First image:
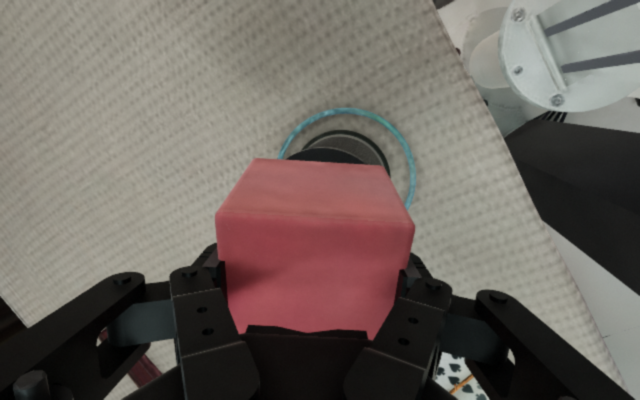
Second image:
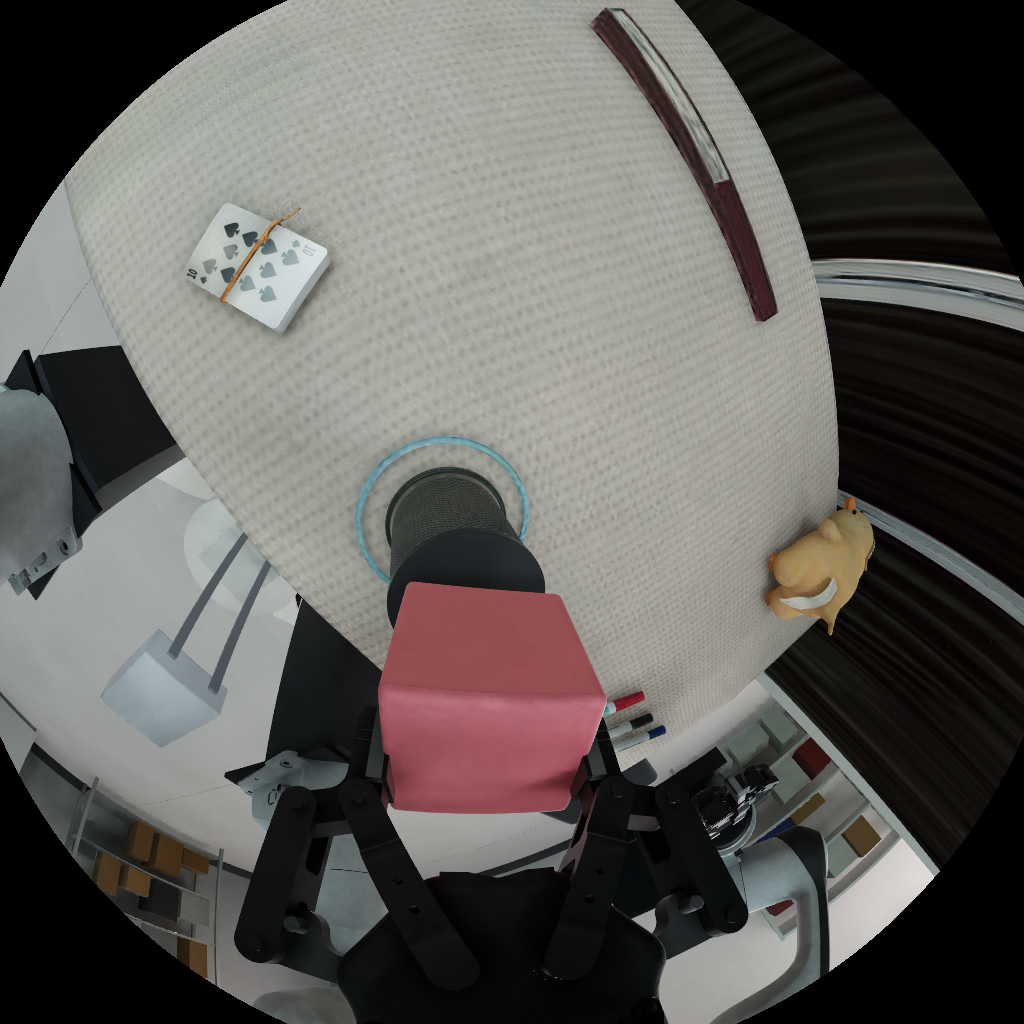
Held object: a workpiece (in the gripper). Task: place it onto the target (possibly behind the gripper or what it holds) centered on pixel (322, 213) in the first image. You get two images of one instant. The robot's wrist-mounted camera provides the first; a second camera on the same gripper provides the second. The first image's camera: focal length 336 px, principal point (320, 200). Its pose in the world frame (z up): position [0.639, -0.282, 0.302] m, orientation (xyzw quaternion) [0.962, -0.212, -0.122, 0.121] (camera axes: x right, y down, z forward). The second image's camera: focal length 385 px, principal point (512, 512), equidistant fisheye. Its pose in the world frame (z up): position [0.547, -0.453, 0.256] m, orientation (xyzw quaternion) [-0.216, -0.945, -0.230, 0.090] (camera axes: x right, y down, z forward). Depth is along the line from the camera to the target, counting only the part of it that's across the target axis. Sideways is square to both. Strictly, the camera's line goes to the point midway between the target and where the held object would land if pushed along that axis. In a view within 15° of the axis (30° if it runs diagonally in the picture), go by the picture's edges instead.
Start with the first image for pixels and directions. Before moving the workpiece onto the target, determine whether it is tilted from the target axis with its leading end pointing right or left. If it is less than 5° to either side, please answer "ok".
left

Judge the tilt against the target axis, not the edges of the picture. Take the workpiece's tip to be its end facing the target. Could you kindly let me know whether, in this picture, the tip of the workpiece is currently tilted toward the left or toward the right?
The tip is tilted toward the left.

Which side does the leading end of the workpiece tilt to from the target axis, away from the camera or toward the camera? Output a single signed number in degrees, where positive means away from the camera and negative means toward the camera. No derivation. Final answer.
-0.9

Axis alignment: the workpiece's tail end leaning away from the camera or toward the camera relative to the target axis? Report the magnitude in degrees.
away, 0.9°

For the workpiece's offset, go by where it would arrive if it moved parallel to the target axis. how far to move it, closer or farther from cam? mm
farther, 5.3 mm

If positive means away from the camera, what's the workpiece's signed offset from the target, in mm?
-5.3 mm

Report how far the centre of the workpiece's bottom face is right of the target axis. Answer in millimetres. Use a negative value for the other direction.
-3.0

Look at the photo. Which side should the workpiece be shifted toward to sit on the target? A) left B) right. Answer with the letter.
B

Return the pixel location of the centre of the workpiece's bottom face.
(313, 219)

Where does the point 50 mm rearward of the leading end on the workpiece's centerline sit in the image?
(310, 271)

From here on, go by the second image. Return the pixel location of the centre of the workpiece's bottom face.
(480, 652)

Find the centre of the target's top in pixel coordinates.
(468, 605)

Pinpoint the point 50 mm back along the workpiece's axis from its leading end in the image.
(486, 733)

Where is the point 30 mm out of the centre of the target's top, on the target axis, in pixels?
(480, 644)

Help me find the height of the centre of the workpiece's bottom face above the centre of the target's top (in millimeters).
29.1 mm

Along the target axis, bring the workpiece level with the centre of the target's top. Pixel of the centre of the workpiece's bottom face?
(469, 614)

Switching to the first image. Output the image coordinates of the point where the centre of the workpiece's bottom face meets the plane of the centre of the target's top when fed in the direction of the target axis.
(322, 204)
